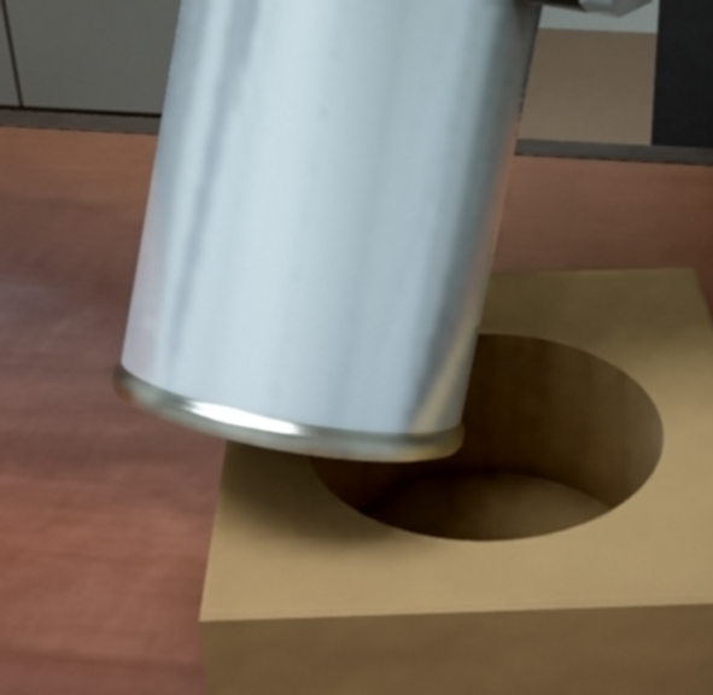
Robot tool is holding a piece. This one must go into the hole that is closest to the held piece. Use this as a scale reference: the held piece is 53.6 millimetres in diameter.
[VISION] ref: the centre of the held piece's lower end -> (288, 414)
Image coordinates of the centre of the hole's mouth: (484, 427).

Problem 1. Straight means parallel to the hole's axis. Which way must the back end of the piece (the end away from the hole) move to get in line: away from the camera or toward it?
Toward it
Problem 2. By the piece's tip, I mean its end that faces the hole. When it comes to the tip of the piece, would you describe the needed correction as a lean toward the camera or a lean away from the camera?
Away
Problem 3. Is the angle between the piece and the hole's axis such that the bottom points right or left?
left
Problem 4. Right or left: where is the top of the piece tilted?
right
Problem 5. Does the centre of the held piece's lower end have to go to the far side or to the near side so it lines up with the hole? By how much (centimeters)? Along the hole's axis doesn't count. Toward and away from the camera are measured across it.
far side, 1.13 cm
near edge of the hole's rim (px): (499, 541)
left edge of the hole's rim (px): (304, 435)
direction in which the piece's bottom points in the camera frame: [-0.19, 0.97, 0.13]
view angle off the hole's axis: 55 degrees
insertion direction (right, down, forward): [0.01, 0.85, 0.53]
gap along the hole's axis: 1.22 cm
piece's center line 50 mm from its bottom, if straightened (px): (262, 109)
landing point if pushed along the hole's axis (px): (294, 478)
